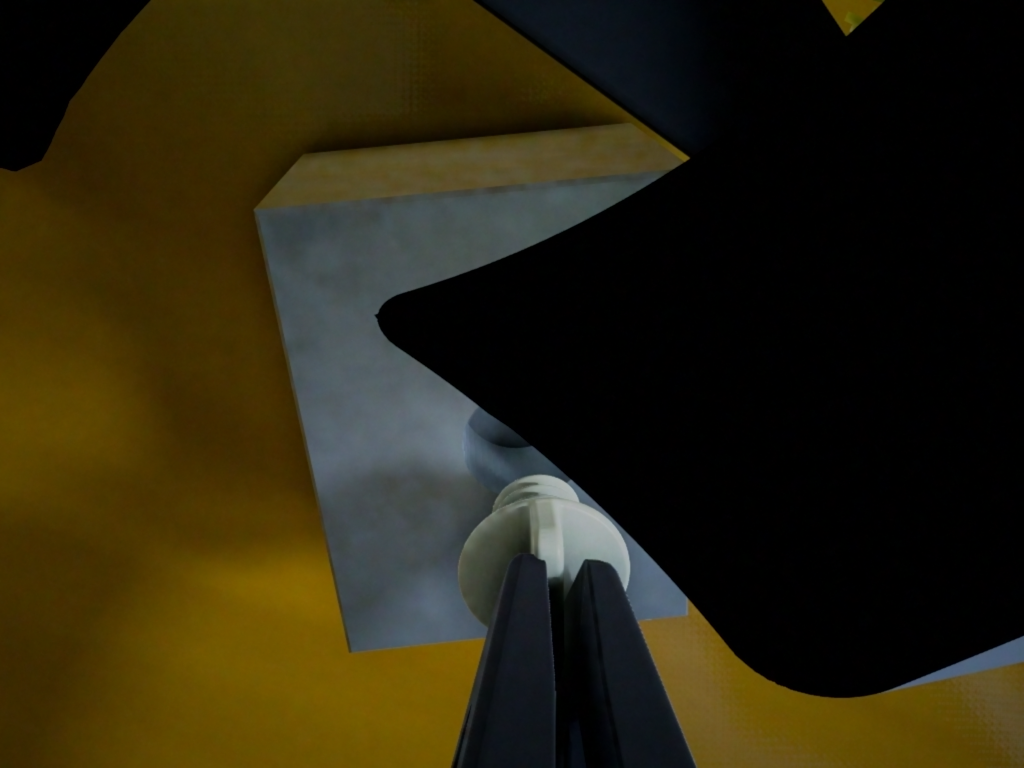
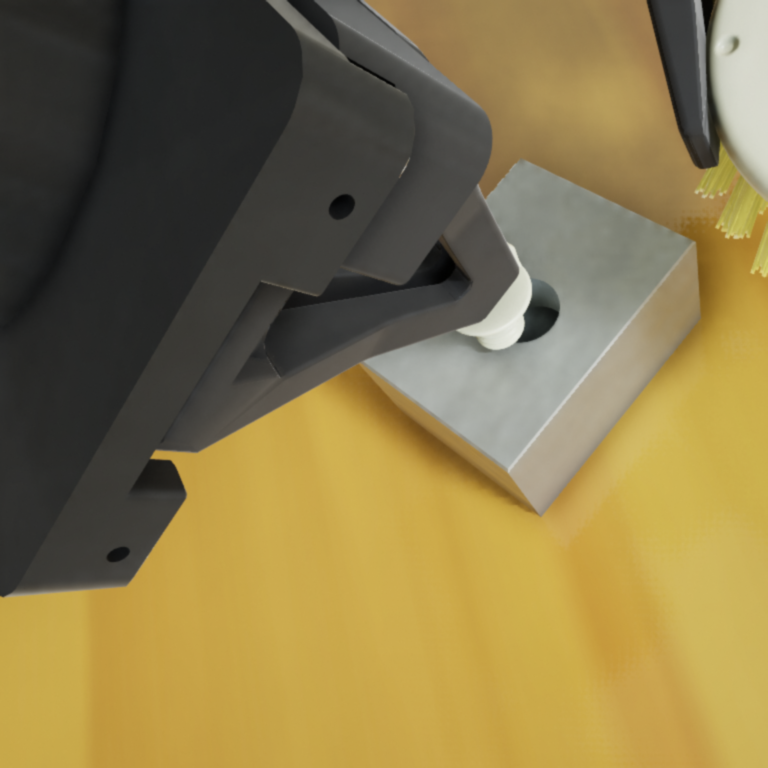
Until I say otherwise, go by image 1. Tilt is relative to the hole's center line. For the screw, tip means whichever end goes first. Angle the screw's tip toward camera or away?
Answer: toward

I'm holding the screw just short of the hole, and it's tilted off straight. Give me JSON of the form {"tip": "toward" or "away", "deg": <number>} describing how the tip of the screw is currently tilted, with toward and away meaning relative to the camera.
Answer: {"tip": "away", "deg": 3}

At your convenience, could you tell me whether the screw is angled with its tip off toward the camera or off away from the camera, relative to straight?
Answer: Away

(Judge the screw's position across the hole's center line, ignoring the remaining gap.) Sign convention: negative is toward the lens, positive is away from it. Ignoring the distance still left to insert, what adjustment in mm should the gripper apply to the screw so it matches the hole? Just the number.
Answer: -7.9
